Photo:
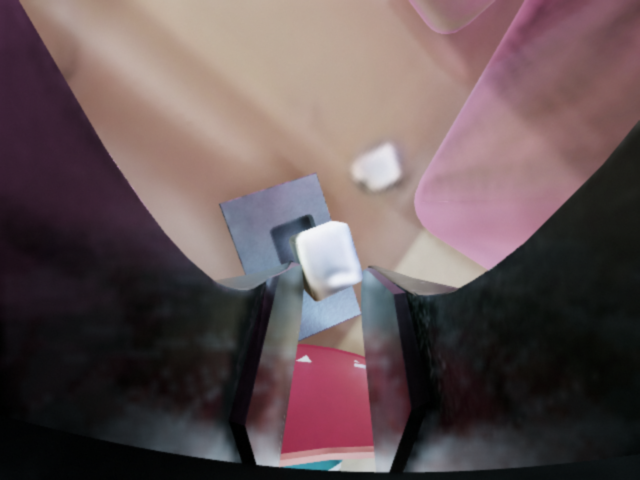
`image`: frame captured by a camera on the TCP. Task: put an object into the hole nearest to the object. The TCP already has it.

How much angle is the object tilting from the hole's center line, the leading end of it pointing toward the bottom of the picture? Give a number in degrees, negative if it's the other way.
0
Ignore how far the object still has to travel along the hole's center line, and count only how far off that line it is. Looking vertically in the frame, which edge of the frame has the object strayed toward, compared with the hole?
The bottom edge
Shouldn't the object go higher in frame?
Yes
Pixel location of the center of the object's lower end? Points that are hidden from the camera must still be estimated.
x=320, y=256
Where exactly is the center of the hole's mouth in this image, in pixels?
x=298, y=245
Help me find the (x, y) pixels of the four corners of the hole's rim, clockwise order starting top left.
x=268, y=228, x=311, y=213, x=327, y=261, x=285, y=278
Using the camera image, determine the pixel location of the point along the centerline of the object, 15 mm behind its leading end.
x=331, y=262
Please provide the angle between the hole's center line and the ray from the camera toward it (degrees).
13°
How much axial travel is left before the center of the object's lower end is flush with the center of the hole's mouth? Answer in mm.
Hard to tell when looking along the axis: probably 18 to 34 mm. A look from the side would settle it.
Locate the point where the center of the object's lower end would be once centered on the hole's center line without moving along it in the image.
x=311, y=252
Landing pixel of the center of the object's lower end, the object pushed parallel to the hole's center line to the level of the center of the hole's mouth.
x=306, y=249
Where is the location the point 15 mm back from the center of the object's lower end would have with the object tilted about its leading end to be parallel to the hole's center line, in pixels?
x=332, y=262
